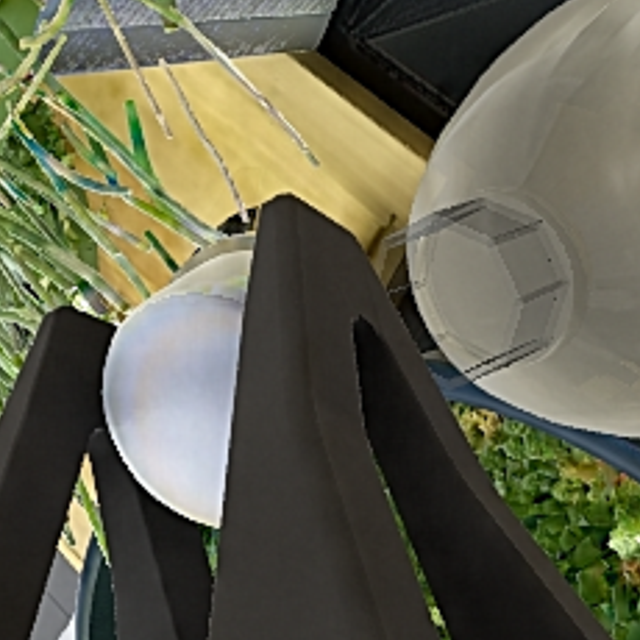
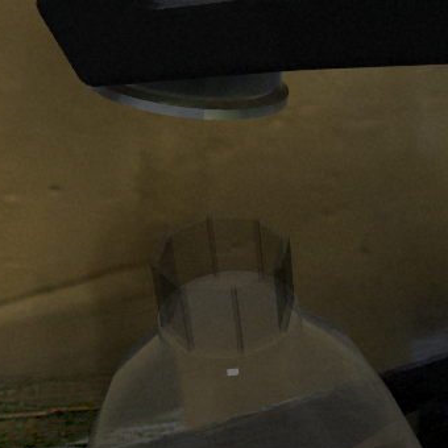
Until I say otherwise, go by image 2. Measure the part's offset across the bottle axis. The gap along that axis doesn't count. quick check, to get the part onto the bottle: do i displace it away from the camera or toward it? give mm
away from the camera, 2.7 mm
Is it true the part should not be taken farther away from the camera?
No
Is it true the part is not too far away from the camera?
Yes
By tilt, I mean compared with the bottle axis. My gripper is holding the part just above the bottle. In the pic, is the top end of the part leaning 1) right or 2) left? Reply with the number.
1
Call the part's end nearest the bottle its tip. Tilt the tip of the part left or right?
Right
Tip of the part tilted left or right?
Left
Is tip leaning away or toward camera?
toward
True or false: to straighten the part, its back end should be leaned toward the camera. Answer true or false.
true
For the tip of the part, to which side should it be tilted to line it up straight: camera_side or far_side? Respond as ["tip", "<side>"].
["tip", "far_side"]
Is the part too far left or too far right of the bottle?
left
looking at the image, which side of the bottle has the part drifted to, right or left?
left
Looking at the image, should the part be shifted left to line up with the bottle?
No
